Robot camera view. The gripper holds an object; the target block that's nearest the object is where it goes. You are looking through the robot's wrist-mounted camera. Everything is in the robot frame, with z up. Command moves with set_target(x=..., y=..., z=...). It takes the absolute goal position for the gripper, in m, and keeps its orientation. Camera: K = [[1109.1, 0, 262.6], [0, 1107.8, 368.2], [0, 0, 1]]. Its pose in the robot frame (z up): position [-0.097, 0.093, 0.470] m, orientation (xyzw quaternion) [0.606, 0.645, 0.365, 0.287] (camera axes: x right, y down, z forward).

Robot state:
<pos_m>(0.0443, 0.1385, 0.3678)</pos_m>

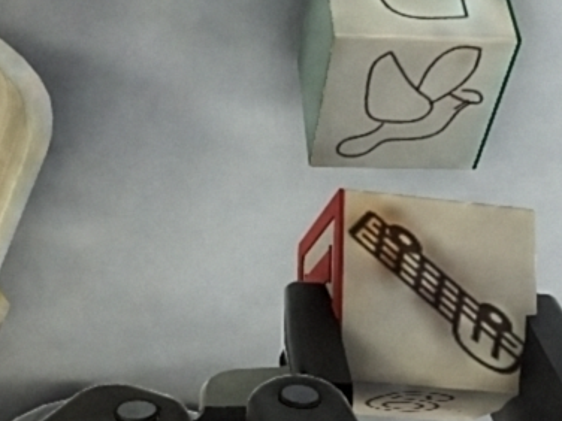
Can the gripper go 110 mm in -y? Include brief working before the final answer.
Now at (0.0443, 0.1385, 0.3678)
Move by (0.0000, -0.1100, 0.0000)
x: 0.0443 + 0.0000 = 0.0443
y: 0.1385 - 0.1100 = 0.0285
z: 0.3678 + 0.0000 = 0.3678
Final answer: set_target(x=0.0443, y=0.0285, z=0.3678)
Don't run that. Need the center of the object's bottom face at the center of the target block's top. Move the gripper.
set_target(x=0.0409, y=0.1415, z=0.3433)
